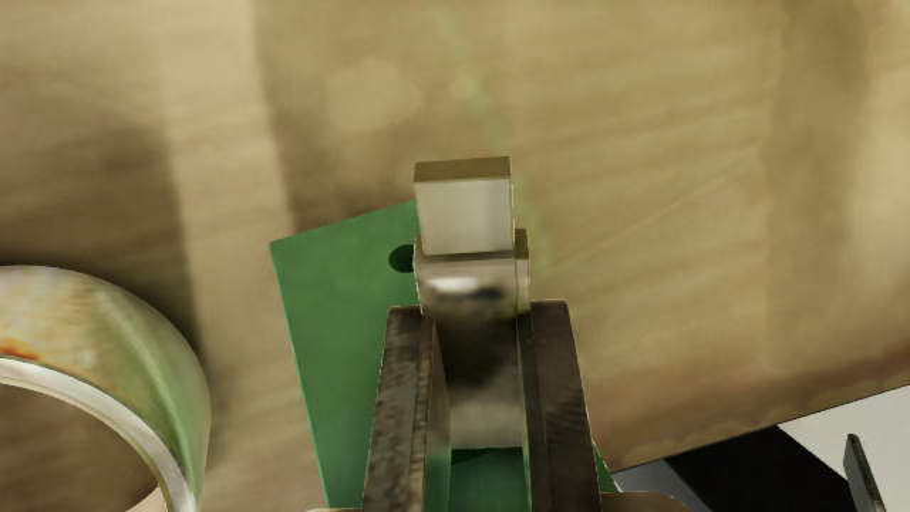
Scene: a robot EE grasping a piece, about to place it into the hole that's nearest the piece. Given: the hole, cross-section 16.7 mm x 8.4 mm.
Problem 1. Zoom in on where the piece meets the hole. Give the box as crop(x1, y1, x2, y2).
crop(300, 112, 700, 512)
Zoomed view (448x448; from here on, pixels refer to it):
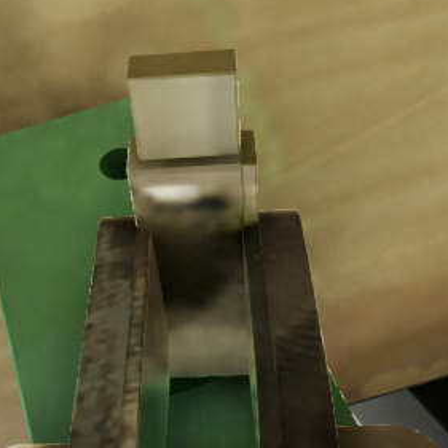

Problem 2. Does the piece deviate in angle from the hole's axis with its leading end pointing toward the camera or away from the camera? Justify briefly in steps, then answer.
If it were straight, the piece would be seen about 27° from end-on
It's seen about 34° from end-on
Its rear end leans 34 - 27 = 7° away from the camera, so its leading end points toward the camera
Answer: Toward

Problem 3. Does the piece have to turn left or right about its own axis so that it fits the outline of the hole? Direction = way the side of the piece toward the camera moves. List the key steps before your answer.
Across its leading end, its midline runs from (162, 362) to (261, 358)
Matched to the hole, that would run from (164, 376) to (257, 344)
So it's rolled about 19° left
Answer: Right

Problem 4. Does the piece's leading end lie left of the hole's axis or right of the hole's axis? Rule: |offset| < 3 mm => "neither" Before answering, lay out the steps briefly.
Leading end at (211, 360), hole at (200, 359)
Gap along the axis ≈ 0.5 mm
Pushed straight in, it lands at (211, 362)
Its miss has a component of 11.3 px right
Scale that way ≈ 6.39 px/mm
Offset = 11.3 / 6.39 = 1.8 mm
Answer: neither

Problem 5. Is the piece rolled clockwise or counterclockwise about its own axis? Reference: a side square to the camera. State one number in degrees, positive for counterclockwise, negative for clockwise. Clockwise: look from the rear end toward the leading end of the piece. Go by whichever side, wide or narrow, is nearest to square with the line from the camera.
-3
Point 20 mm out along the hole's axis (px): (192, 291)
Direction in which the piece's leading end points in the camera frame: [0.09, 0.75, 0.66]
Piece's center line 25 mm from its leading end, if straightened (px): (203, 270)
